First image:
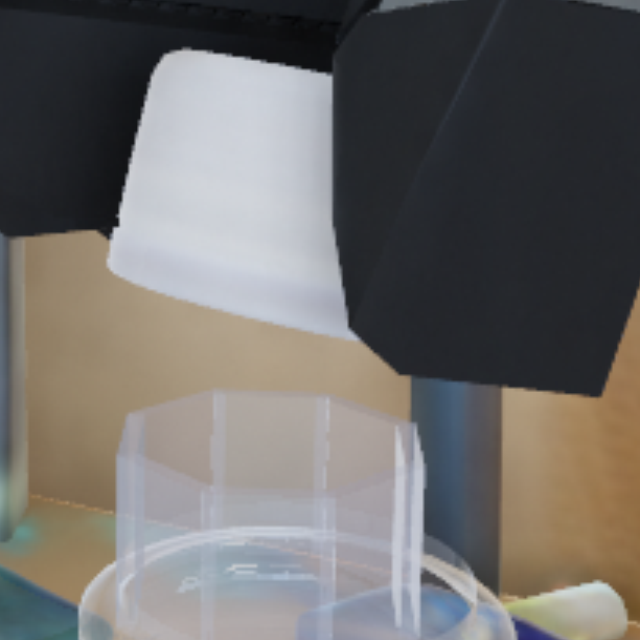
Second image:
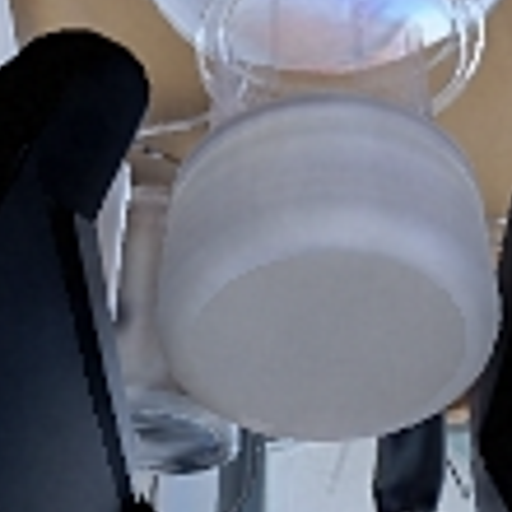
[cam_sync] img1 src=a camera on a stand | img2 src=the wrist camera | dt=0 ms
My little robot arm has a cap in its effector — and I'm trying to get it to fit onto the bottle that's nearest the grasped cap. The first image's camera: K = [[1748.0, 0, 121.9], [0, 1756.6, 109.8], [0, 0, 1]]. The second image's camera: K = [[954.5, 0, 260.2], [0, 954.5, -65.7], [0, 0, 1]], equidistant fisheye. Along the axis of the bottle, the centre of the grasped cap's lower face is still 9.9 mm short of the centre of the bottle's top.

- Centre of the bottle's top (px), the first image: (269, 438)
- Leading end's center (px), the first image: (296, 307)
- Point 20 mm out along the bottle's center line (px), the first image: (275, 183)
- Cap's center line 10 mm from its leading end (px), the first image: (322, 179)
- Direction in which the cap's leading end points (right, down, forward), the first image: [-0.21, 0.98, 0.01]
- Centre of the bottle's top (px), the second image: (323, 152)
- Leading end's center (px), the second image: (325, 216)
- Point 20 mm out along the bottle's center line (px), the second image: (328, 319)
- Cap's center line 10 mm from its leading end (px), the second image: (327, 289)
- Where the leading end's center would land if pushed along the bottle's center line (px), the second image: (322, 137)
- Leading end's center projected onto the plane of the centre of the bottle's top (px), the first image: (293, 431)
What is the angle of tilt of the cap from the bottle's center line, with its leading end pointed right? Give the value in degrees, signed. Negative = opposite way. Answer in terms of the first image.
-11
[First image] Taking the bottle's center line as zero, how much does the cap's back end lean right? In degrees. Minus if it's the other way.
11
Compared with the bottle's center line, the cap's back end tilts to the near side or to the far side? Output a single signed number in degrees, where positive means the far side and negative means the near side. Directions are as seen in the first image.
10
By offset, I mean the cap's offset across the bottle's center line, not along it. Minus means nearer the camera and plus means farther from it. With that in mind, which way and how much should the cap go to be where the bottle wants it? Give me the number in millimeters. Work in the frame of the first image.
-1.8 mm
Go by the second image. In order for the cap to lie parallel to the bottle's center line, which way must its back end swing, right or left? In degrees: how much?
0°
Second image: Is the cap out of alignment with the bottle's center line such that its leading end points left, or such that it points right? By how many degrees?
0°
